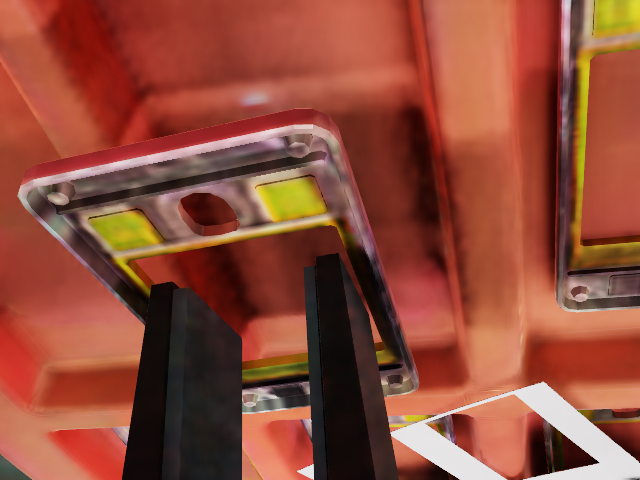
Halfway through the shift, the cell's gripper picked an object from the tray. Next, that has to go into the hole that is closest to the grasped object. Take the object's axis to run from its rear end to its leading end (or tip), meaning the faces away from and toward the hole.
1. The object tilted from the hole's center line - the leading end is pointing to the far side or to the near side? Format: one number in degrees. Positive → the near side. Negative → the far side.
8

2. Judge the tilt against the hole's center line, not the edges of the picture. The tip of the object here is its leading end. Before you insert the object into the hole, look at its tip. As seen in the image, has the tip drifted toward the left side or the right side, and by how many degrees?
The left side, 9 degrees

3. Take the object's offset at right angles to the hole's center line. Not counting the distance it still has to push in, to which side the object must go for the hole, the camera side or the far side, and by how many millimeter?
To the camera side, 3.2 mm.

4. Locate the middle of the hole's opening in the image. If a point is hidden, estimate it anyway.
(299, 233)

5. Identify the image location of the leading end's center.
(267, 296)

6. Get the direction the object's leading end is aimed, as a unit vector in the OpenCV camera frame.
[-0.03, -0.81, 0.59]

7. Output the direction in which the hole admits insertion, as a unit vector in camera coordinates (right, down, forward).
[0.11, -0.70, 0.70]

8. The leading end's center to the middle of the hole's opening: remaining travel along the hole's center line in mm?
16.0 mm

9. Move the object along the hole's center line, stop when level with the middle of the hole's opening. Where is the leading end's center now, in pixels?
(279, 240)
